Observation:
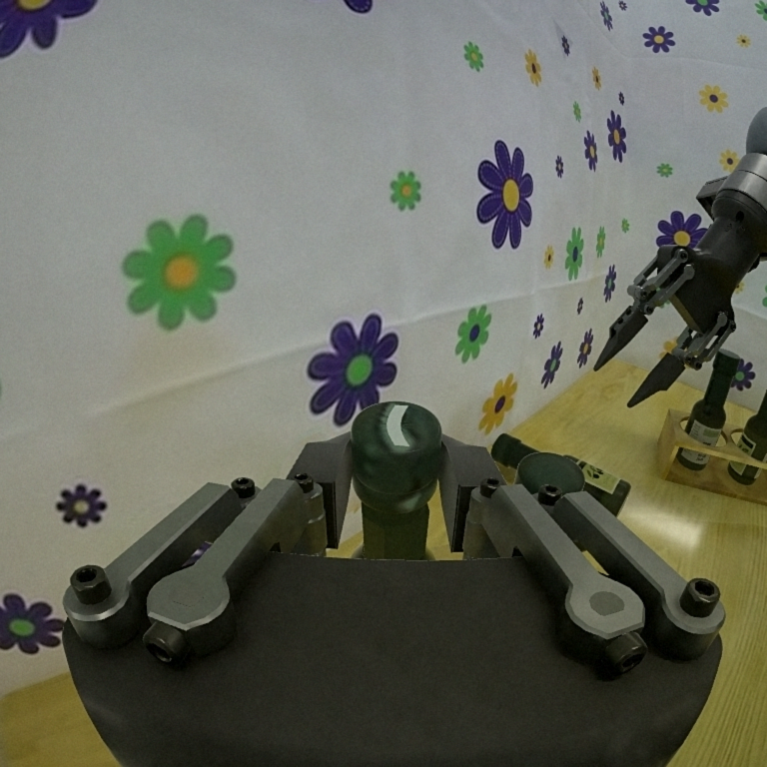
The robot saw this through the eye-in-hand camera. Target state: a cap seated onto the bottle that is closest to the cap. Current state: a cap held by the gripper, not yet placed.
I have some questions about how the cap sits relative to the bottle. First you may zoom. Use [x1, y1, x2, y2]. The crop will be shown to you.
[280, 410, 460, 590]
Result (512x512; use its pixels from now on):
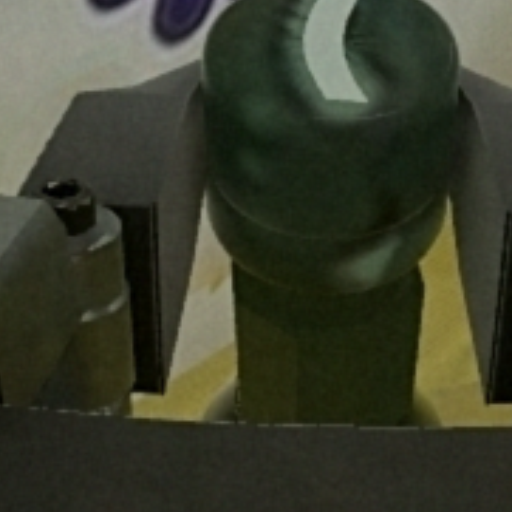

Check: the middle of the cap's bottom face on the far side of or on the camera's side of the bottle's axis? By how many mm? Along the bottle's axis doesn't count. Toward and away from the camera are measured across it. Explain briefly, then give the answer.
Leading end at x=325, y=210, bottle at x=325, y=267
Gap along the axis ≈ 4.4 mm
Pushed straight on, it lands at x=325, y=235
Its miss has a component of 31.9 px away from the camera
Scale that way ≈ 5.07 px/mm
Offset = 31.9 / 5.07 = 6.3 mm
=> far side, 6.3 mm

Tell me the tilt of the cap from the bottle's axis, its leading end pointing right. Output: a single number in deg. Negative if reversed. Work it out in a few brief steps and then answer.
Leading end at x=325, y=210
20 mm back along its center line: x=329, y=96
If it were straight, that would be at x=328, y=87
The difference has a component of 1.7 px right
At about 8.18 px/mm, that's 1.7 / 8.18 = 0.2 mm
Its tail end leans asin(0.2 / 20) = 1° that way, so its leading end points left
=> -1

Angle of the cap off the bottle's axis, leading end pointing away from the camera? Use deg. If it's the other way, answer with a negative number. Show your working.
If it were straight, the cap would be seen about 49° from end-on
It's seen about 44° from end-on
Its tail end leans 49 - 44 = 5° towards the camera, so its leading end points away from the camera
=> 5

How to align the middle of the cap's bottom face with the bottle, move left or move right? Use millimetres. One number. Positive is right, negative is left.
0.1

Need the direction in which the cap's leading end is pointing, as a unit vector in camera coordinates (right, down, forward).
[-0.01, 0.86, 0.51]
